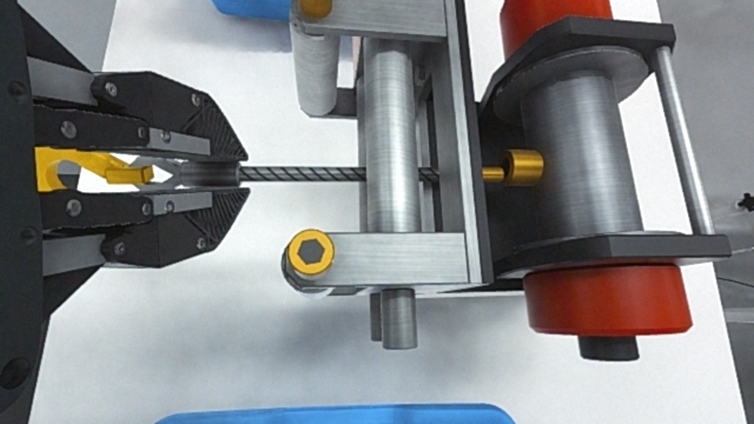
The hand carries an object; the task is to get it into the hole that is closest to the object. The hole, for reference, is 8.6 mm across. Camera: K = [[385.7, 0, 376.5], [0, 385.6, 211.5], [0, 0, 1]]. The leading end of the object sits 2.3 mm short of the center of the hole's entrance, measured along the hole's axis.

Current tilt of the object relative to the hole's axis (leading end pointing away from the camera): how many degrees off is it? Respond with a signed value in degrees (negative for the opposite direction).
1
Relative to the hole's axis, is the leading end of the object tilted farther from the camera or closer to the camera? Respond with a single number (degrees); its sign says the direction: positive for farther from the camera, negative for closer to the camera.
1
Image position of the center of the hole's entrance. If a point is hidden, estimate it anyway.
(505, 167)
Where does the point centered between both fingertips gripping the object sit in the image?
(222, 174)
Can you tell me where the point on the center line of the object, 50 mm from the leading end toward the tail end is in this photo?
(414, 174)
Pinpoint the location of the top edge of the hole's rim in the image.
(506, 159)
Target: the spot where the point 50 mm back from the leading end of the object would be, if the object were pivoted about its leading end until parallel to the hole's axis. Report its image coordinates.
(413, 172)
